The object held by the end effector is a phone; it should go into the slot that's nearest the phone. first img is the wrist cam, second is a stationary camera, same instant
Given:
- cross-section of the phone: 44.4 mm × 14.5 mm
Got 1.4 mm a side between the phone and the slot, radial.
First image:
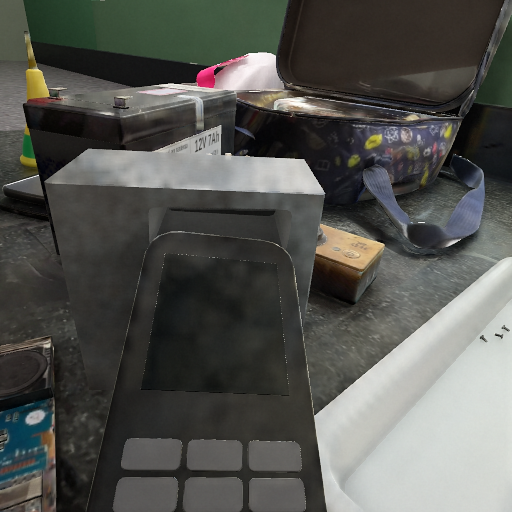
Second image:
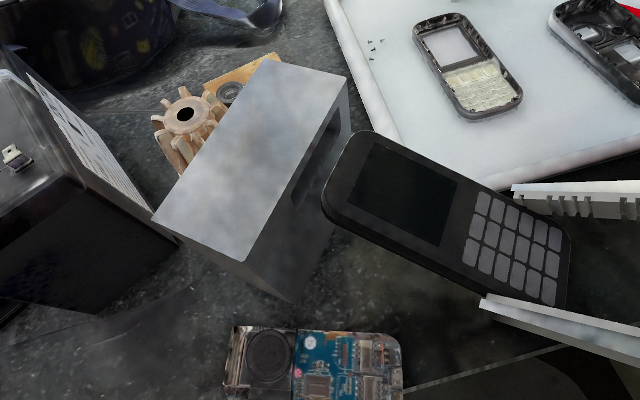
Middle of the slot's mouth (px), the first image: x=220, y=230
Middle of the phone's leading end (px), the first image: x=220, y=249
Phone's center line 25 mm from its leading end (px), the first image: x=218, y=313
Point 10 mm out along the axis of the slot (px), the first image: x=219, y=244
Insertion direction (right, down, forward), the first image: [-0.06, -0.49, 0.87]
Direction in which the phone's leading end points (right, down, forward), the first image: [-0.04, -0.72, 0.69]
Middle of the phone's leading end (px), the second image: x=334, y=166
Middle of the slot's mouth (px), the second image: x=318, y=158
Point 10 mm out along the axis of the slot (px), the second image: x=339, y=165
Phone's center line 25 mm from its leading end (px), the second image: x=387, y=192
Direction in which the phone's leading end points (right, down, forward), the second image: [-0.90, -0.44, 0.03]
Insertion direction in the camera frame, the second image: [-0.89, -0.33, 0.30]
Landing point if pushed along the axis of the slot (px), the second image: x=319, y=161
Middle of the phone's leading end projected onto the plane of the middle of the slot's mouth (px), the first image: x=221, y=238

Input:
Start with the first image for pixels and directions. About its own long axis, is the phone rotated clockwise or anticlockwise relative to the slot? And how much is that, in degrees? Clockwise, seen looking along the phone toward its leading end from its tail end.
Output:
7° clockwise

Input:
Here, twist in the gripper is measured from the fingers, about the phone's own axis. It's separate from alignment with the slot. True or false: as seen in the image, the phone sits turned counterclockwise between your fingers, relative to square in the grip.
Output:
False

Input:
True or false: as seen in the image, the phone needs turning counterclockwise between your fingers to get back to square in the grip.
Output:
True

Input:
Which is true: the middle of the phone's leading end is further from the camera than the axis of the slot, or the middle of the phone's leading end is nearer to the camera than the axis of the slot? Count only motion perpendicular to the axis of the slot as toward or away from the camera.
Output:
Further

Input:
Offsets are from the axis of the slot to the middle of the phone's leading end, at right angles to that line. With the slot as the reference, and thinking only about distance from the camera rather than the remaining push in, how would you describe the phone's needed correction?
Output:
Closer to the camera

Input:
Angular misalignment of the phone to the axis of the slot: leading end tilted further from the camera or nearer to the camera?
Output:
Nearer

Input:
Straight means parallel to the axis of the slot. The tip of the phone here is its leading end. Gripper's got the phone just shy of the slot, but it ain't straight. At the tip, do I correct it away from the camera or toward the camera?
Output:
Away
